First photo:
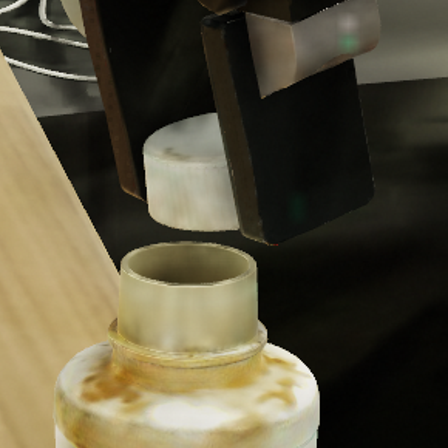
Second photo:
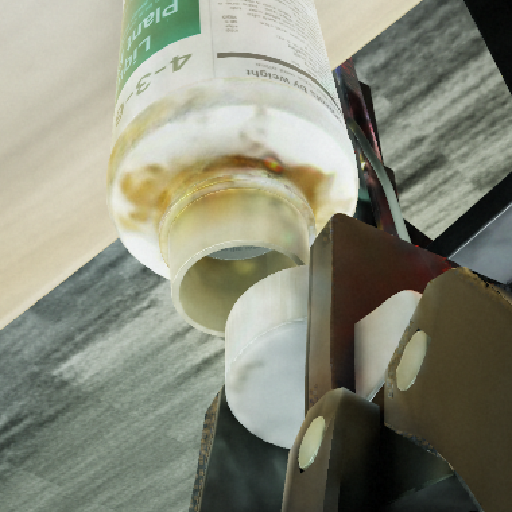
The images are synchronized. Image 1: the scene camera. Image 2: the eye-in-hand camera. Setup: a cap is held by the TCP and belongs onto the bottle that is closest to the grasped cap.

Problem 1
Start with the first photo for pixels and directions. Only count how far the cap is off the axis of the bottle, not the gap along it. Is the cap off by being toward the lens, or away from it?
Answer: Away from the lens, 8.1 mm.
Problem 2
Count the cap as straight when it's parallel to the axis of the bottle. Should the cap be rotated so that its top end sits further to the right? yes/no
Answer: yes
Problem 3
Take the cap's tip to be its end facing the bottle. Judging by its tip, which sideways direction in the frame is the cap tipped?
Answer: Right
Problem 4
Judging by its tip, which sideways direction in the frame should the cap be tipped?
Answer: Left
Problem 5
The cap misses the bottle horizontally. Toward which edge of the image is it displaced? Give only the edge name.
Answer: right
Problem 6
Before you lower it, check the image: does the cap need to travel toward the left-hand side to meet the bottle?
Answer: Yes
